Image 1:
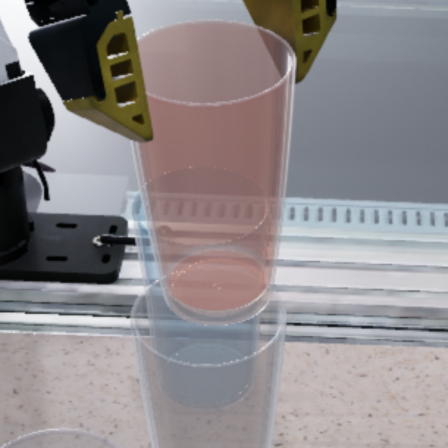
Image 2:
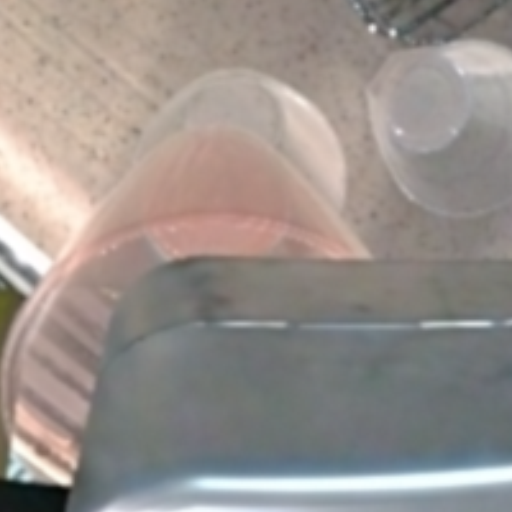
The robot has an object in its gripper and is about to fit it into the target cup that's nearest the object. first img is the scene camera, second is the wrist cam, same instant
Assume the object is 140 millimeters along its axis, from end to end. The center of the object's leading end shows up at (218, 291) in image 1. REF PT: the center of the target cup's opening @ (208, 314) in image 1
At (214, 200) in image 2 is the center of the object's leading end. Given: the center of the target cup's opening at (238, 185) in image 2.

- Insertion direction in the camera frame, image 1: [-0.03, 0.79, 0.61]

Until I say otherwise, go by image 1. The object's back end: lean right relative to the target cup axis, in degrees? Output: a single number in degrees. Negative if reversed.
-1.1

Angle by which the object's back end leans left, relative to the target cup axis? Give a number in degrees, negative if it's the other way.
1.1
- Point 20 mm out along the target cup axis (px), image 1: (208, 284)
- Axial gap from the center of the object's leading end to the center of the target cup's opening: 8.6 mm

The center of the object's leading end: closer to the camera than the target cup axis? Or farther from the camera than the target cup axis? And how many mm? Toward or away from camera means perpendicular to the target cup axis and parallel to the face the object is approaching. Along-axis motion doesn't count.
Farther, 8.3 mm

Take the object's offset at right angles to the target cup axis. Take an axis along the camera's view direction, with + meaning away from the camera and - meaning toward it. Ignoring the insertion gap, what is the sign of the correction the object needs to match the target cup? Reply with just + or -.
-
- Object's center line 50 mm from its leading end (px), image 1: (214, 215)

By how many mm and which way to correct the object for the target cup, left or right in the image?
5.2 mm left

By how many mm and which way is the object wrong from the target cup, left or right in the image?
5.2 mm right
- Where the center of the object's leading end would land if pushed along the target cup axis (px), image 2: (214, 193)
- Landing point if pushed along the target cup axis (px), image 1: (218, 304)
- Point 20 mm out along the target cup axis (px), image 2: (239, 199)
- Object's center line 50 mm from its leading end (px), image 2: (214, 249)

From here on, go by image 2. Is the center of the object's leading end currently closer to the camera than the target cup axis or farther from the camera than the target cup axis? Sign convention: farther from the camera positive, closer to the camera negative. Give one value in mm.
3.4

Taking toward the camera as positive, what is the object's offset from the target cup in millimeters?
-3.4 mm

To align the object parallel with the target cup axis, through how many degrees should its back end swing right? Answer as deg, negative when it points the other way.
-0.7
